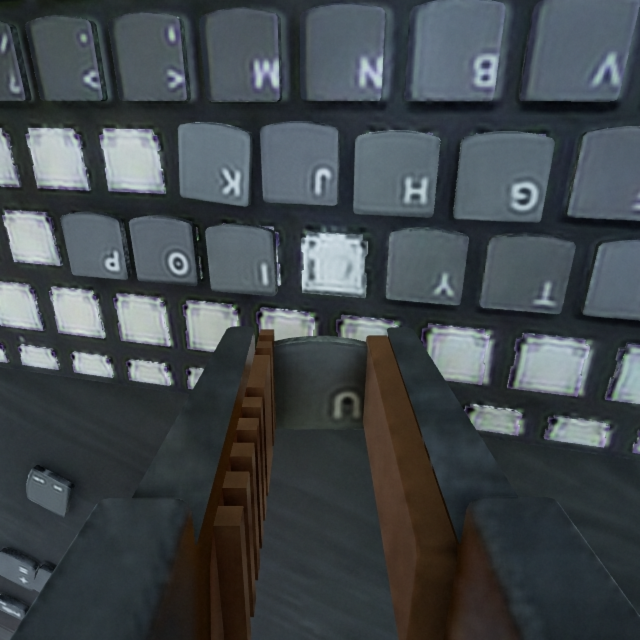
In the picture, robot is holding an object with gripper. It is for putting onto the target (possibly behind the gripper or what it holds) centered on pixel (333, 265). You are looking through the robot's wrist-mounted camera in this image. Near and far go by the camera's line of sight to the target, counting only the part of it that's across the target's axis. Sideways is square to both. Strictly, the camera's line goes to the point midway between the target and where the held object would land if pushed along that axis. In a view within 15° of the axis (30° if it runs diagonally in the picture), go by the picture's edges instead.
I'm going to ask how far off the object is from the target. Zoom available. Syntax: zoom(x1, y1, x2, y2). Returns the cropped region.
zoom(180, 140, 540, 500)
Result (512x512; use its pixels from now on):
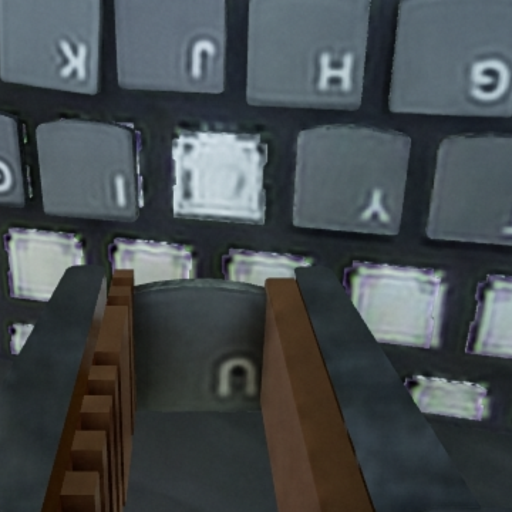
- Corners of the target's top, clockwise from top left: (172, 131), (266, 136), (263, 225), (173, 217)
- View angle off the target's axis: 21°
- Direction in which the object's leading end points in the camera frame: [-0.02, -0.41, 0.91]
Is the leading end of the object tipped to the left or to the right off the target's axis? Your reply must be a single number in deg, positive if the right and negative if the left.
-13
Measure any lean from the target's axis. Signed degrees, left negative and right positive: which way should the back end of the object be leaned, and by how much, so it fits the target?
-13°
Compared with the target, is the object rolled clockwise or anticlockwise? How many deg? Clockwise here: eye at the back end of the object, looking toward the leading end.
Clockwise, 1°
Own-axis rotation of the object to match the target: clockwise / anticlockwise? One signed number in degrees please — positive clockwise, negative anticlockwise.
-1
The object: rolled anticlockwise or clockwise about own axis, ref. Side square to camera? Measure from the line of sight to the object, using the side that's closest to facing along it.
Clockwise
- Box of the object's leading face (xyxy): [125, 277, 274, 401]
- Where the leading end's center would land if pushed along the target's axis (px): (251, 231)
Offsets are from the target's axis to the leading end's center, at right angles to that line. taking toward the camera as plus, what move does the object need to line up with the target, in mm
+4.5 mm
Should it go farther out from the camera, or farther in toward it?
Farther in toward the camera, 4.5 mm.
